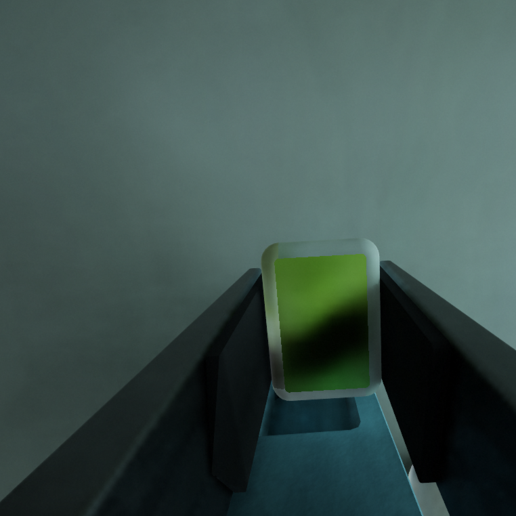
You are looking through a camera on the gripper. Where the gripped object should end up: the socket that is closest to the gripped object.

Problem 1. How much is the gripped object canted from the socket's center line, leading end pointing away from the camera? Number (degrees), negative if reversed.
-1
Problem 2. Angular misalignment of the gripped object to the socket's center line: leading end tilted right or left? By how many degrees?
0 deg
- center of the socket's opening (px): [304, 378]
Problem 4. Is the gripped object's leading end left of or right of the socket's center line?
right
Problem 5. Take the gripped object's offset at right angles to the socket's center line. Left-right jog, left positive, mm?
8 mm
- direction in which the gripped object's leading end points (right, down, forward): [0.06, 0.98, 0.18]
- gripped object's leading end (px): [325, 359]
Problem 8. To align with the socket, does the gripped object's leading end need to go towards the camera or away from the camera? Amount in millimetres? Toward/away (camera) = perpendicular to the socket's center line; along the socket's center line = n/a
away, 5 mm
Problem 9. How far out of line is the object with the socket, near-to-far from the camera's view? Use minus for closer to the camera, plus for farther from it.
-5 mm
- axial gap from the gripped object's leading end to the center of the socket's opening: 10 mm
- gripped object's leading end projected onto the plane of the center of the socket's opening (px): [326, 383]
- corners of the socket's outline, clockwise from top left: [271, 350], [341, 345], [362, 428], [239, 437]
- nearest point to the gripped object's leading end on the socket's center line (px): [302, 355]
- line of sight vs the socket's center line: 62 deg
